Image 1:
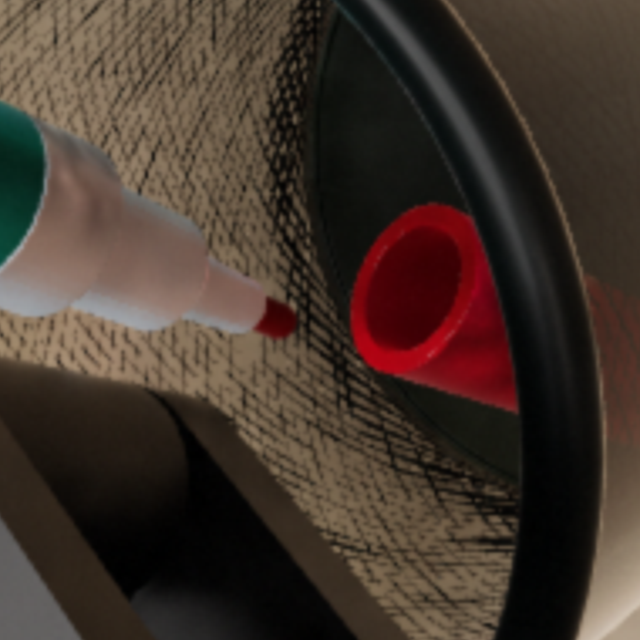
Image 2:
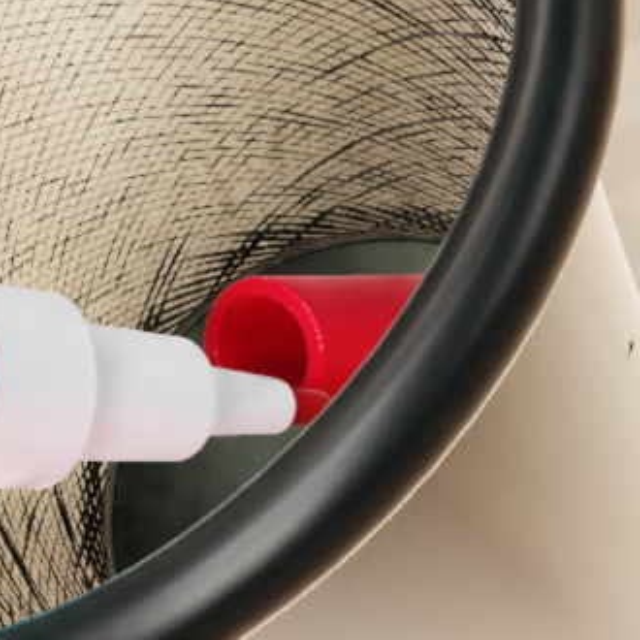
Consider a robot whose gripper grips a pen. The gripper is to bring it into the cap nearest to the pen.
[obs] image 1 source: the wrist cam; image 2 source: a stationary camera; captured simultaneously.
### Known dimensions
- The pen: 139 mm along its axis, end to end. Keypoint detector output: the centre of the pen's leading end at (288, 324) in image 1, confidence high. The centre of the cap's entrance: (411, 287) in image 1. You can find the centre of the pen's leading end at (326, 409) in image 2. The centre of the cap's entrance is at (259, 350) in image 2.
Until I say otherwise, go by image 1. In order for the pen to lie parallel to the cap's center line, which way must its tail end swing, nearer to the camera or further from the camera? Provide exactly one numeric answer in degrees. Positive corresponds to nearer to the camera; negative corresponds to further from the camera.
-11
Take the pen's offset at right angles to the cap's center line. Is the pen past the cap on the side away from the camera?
Yes
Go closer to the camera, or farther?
Closer.
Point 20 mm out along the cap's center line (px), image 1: (260, 226)
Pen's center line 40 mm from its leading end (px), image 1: (8, 209)
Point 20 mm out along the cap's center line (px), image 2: (132, 367)
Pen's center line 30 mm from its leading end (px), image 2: (83, 391)
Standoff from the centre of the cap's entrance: 0.0044 m
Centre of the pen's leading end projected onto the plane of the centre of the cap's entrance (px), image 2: (351, 404)
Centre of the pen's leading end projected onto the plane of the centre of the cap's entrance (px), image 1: (320, 336)
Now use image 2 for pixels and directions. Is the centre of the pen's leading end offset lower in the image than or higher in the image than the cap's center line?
Lower
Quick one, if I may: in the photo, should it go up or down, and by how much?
Up, 7.1 mm
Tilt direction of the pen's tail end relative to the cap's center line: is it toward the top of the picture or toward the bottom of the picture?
Up
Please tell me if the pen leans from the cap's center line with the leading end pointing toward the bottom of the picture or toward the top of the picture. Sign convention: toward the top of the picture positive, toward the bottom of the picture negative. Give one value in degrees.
-10
